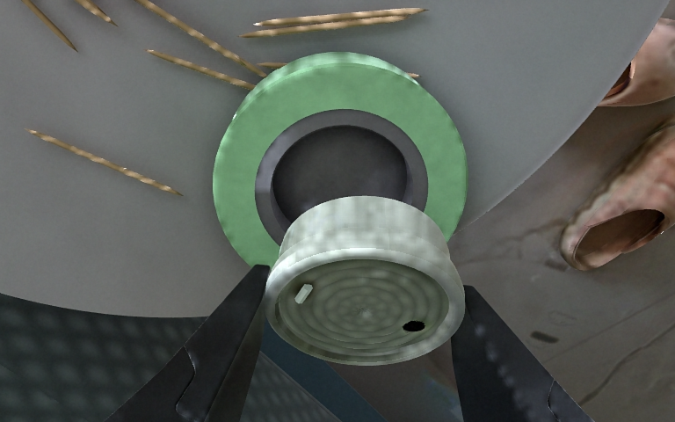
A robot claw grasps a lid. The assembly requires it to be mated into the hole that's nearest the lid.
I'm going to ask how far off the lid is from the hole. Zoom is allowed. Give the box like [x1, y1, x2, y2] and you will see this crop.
[210, 80, 540, 410]
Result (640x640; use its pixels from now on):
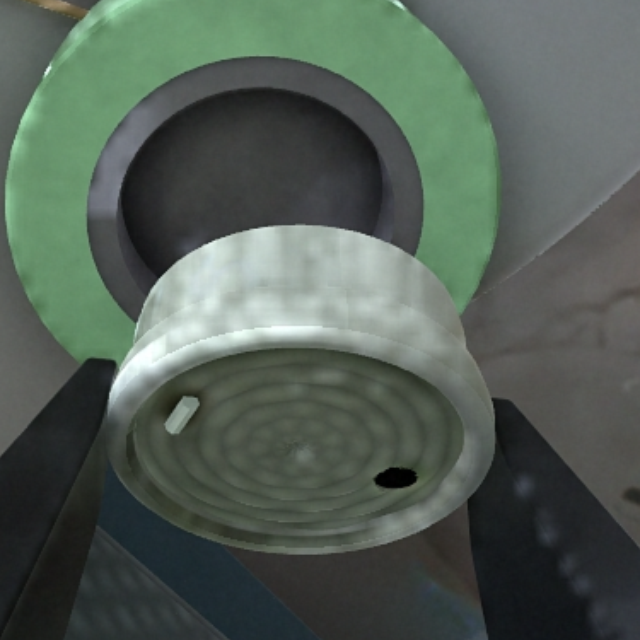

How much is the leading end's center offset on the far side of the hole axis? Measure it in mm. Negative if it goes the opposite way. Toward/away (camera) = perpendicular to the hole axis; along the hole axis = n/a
1.1

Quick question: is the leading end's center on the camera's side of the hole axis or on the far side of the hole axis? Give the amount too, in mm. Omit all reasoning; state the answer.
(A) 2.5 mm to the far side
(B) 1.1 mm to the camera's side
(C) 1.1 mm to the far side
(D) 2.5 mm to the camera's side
C

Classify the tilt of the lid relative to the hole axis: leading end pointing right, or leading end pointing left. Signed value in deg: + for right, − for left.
8.5

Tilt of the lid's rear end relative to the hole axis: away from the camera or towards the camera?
Away

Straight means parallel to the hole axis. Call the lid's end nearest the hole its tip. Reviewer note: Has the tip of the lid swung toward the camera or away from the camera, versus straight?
The tip has swung 16.3° toward the camera.

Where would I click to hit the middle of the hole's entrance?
(256, 223)

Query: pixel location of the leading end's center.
(298, 343)

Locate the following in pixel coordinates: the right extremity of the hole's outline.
(394, 198)

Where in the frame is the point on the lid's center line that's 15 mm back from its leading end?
(297, 428)

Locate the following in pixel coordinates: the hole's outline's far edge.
(278, 340)

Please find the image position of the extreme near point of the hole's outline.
(231, 89)

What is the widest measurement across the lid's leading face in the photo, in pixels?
323

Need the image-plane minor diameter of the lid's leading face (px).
213

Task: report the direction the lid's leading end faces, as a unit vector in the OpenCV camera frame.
[0.04, -0.69, 0.72]

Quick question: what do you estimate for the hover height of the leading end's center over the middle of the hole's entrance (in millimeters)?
41.8

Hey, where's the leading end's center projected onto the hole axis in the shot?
(276, 341)

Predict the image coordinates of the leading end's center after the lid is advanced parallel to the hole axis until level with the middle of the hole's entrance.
(273, 225)

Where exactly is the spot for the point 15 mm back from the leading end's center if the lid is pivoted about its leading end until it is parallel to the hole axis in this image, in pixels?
(310, 404)
